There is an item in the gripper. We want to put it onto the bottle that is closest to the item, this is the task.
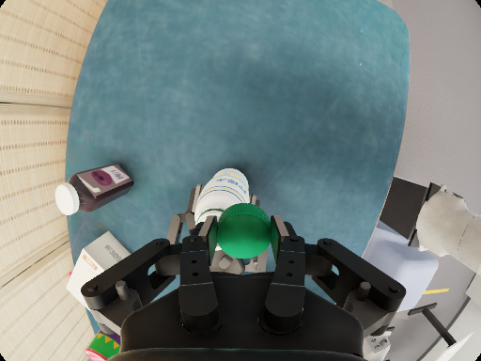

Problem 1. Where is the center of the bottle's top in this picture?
(213, 234)
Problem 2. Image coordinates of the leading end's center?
(244, 226)
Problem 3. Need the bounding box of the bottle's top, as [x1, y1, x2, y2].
[194, 216, 232, 250]
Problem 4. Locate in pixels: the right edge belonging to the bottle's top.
(232, 238)
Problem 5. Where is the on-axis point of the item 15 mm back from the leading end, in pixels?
(244, 236)
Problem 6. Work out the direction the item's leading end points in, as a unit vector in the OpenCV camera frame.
[0.02, -0.31, 0.95]
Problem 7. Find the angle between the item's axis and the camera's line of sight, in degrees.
31 degrees
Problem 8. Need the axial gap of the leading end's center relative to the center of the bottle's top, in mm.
10.8 mm
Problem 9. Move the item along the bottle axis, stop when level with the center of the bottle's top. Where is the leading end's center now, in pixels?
(244, 221)
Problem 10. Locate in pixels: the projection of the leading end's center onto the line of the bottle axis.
(211, 240)
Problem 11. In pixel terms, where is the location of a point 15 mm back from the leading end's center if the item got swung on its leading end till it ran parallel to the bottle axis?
(243, 234)
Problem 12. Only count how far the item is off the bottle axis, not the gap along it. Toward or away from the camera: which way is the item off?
Toward the camera
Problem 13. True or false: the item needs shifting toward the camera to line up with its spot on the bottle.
False
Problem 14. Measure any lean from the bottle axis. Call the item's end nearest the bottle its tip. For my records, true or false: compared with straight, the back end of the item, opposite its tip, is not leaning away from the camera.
False
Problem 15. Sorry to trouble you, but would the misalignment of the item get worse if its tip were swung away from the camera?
No
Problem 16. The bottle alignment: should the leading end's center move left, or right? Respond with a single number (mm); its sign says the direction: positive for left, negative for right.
23.7
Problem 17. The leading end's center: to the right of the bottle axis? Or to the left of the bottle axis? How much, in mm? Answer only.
right, 23.7 mm
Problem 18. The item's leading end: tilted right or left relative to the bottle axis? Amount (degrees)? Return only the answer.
left, 2 degrees
